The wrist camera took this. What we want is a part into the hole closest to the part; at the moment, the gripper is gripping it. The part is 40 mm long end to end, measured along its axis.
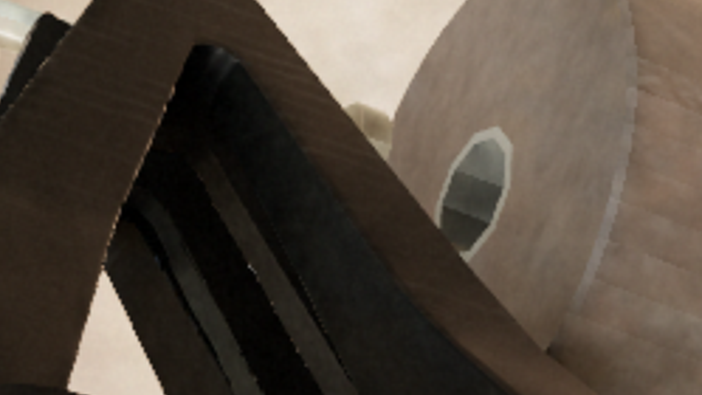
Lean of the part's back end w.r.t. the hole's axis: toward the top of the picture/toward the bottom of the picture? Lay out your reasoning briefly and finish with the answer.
Leading end at (374, 153)
30 mm back along its center line: (11, 26)
If it were straight, that would be at (15, 16)
The difference has a component of 11.3 px toward the bottom of the picture
At about 13.81 px/mm, that's 11.3 / 13.81 = 0.8 mm
Its back end leans asin(0.8 / 30) = 2° that way, so its leading end points toward the top of the picture
So: Down

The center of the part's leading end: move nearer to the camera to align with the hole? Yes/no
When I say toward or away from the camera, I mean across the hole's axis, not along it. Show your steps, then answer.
Leading end at (374, 153), hole at (471, 196)
Gap along the axis ≈ 11.5 mm
Pushed straight in, it lands at (502, 202)
Its miss has a component of 31.4 px nearer to the camera
Scale that way ≈ 5.54 px/mm
Offset = 31.4 / 5.54 = 5.7 mm
So: No
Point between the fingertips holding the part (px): (145, 52)
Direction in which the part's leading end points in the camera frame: [0.91, 0.35, 0.25]
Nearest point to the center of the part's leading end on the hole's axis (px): (347, 148)
